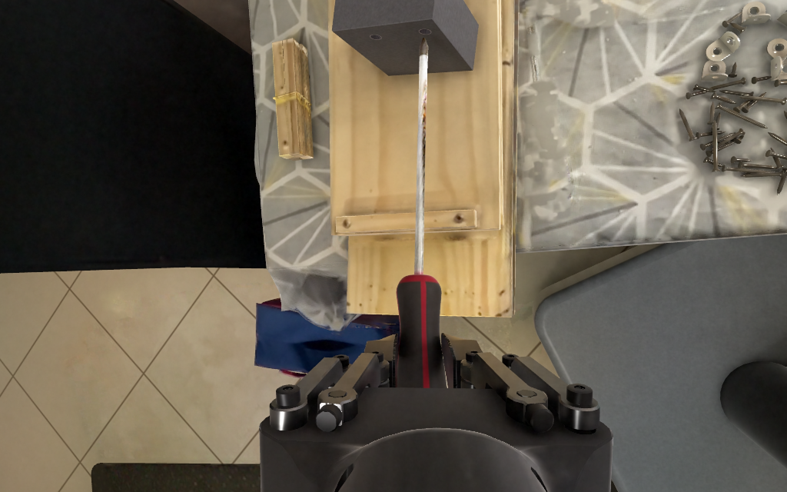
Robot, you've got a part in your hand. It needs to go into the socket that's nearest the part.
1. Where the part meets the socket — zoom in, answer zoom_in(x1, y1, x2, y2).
zoom_in(380, 0, 480, 100)
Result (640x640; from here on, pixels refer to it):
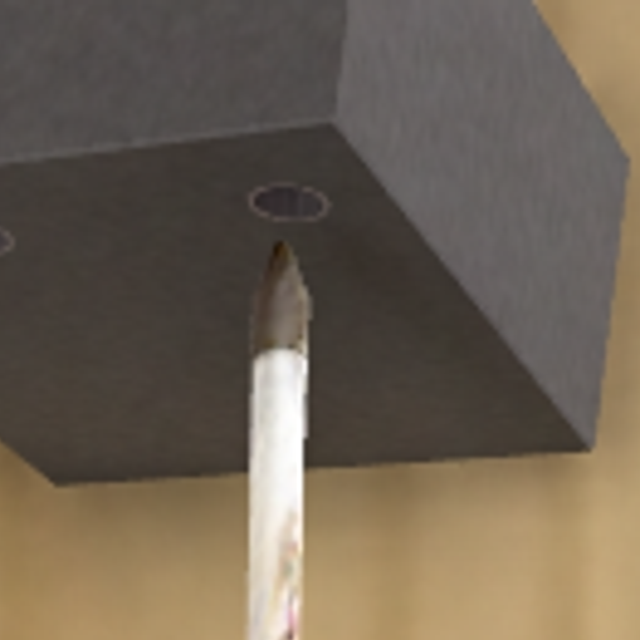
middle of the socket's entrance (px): (288, 203)
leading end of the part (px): (281, 246)
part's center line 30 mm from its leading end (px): (283, 529)
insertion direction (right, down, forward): [0.12, -0.99, -0.02]
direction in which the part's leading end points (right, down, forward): [0.01, -0.97, 0.23]
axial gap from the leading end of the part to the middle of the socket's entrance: 5.7 mm
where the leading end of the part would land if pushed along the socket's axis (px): (288, 185)
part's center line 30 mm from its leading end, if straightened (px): (242, 565)
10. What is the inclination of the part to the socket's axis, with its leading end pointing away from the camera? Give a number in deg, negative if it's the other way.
15
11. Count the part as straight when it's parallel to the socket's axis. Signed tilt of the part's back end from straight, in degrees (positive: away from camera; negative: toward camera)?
-15°
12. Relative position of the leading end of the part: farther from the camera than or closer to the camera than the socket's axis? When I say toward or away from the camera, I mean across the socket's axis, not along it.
closer
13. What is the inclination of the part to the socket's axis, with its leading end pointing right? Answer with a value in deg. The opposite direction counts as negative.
-6
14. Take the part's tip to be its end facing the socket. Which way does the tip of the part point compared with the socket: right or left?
Left
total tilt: 16°
